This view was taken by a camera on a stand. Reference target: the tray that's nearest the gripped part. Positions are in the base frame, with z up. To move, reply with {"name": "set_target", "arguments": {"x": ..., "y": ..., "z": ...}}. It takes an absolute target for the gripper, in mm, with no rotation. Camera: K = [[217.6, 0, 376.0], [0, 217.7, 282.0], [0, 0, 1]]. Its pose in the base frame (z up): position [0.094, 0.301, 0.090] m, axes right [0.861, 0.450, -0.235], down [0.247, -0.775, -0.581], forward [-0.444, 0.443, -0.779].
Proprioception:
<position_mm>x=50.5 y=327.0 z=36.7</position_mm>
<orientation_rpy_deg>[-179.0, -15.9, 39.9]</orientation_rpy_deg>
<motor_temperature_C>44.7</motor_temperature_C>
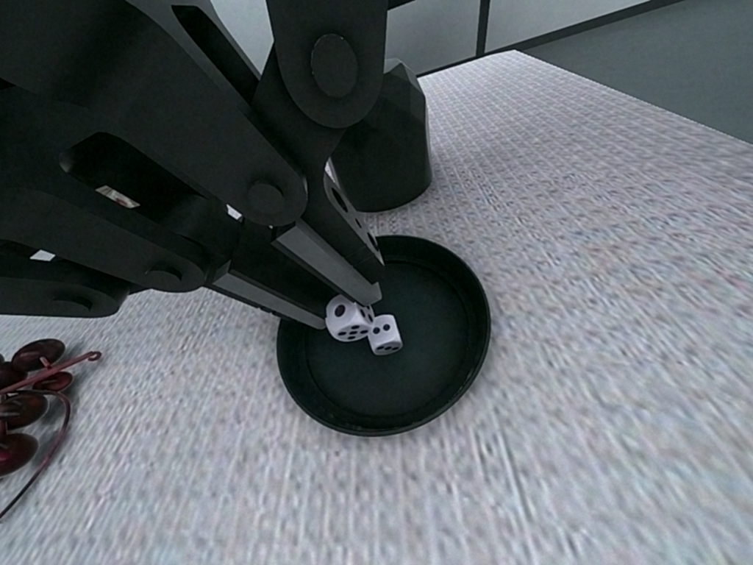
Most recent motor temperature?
44.7 C

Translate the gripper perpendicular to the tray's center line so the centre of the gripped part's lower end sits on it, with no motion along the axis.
{"name": "set_target", "arguments": {"x": 49.4, "y": 336.0, "z": 36.7}}
